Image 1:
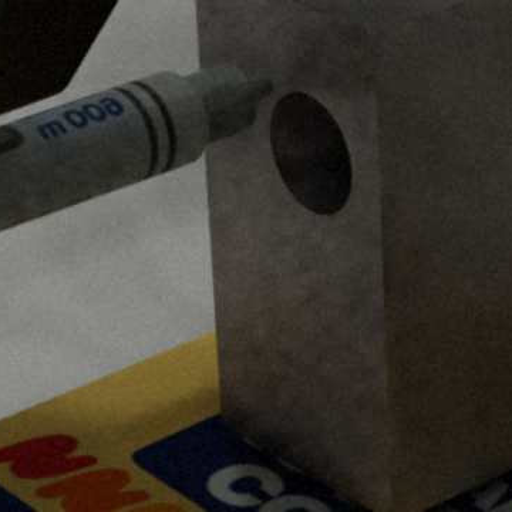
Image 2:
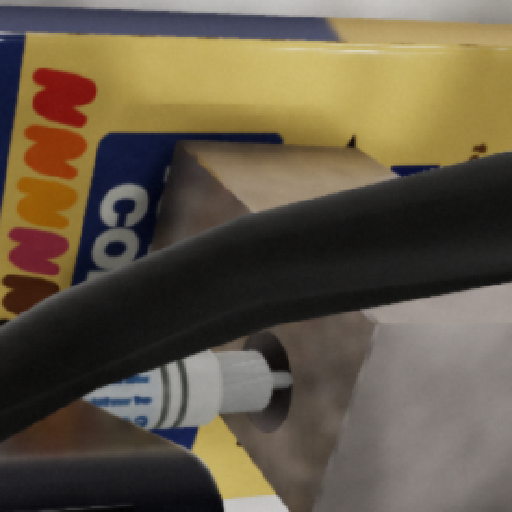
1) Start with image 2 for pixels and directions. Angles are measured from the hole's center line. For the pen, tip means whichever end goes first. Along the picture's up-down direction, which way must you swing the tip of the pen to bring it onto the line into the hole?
Downward

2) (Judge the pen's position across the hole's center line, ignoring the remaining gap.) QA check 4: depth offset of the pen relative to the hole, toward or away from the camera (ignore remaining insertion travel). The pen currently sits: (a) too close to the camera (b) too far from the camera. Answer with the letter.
a

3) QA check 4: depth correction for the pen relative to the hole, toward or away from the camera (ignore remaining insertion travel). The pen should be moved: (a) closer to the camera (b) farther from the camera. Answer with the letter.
b

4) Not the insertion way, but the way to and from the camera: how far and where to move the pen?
13.1 mm farther from the camera
